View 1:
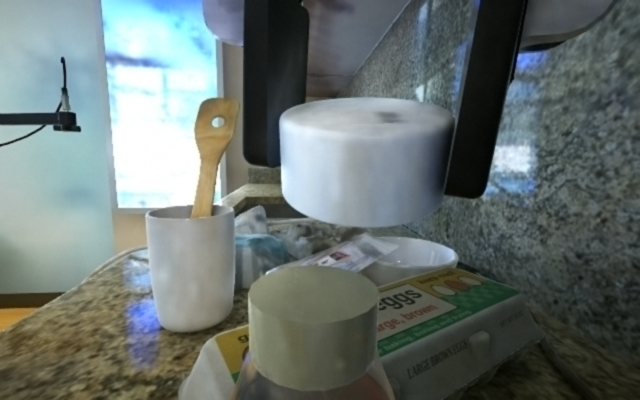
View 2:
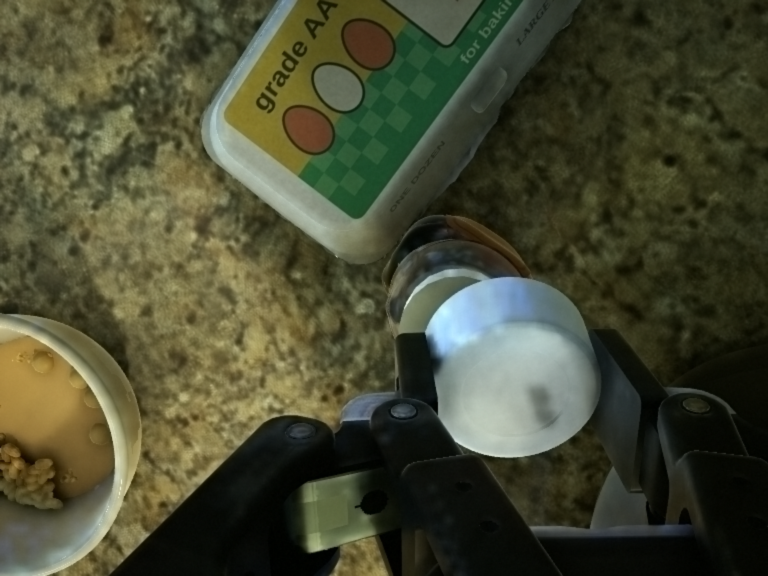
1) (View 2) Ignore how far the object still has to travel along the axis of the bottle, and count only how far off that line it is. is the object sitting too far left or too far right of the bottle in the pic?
too far right
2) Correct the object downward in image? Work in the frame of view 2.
Yes
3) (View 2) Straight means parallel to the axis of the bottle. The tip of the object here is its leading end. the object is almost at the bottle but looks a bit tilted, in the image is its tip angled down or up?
its tip is angled up.
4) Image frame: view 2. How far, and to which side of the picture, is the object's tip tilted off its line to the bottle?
5° to the left
